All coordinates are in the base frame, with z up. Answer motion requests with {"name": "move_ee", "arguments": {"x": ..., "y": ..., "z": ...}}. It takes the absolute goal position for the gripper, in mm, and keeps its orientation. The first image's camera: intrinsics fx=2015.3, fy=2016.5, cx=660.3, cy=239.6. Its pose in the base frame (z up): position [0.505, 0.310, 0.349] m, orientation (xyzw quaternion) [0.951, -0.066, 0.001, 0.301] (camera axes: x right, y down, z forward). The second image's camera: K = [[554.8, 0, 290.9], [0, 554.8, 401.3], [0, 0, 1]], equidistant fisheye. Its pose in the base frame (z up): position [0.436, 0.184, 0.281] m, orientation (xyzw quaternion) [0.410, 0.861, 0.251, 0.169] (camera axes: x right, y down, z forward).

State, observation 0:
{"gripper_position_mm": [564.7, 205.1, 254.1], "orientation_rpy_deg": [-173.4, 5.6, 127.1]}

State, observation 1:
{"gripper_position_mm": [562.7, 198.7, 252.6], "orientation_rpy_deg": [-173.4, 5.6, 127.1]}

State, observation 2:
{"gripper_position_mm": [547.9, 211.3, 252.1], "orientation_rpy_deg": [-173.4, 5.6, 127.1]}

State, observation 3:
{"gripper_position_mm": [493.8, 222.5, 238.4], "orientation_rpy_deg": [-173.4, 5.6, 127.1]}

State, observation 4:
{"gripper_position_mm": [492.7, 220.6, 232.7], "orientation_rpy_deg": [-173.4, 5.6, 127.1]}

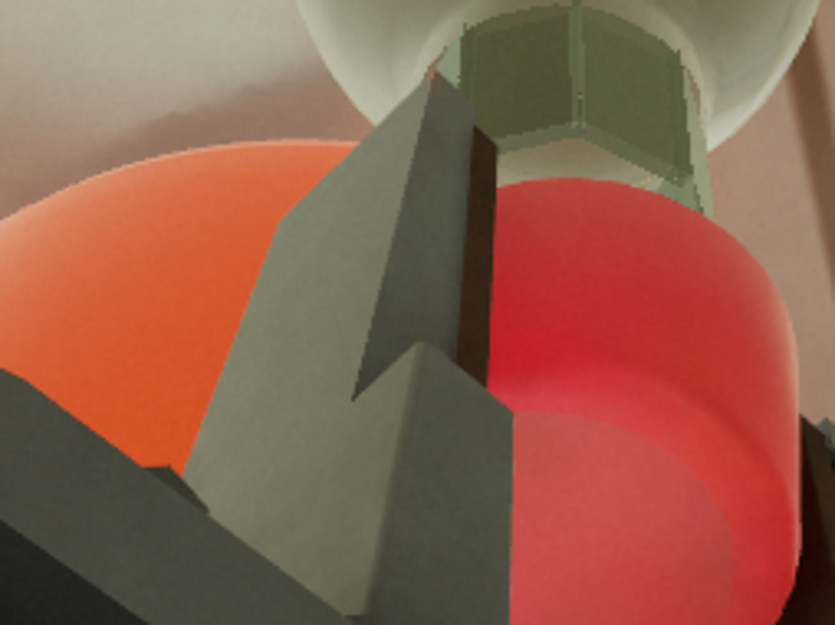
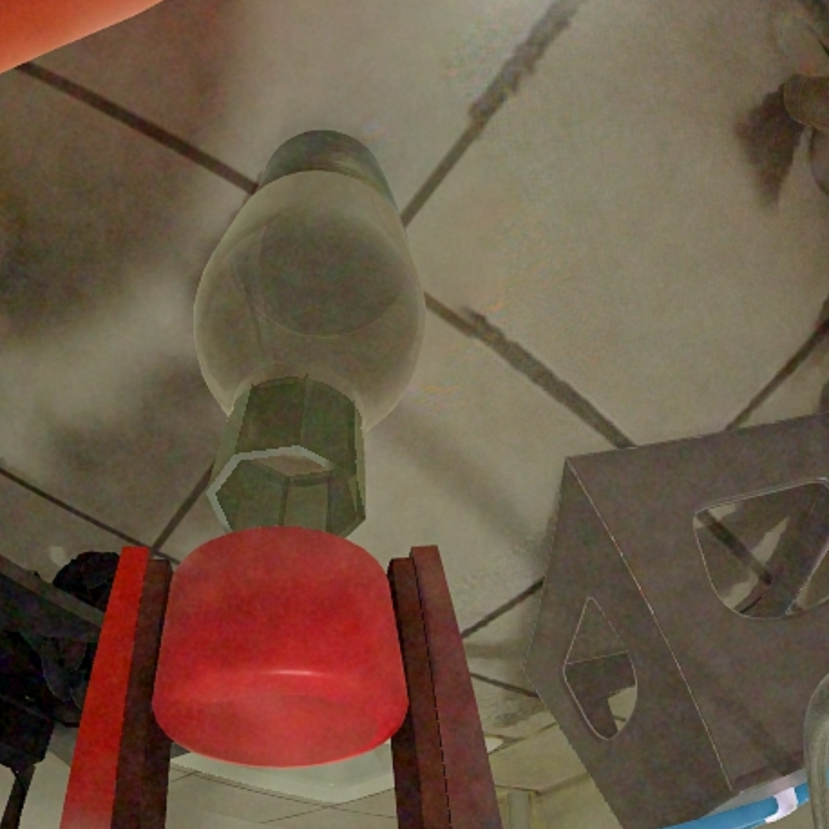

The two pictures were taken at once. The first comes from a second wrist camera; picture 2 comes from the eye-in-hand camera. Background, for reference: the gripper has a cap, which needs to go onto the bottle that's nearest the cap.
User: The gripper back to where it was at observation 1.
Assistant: {"name": "move_ee", "arguments": {"x": 562.7, "y": 198.7, "z": 252.6}}

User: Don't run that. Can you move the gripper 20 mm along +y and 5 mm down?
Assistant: {"name": "move_ee", "arguments": {"x": 492.7, "y": 240.6, "z": 227.7}}

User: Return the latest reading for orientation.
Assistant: [-173.4, 5.6, 127.1]
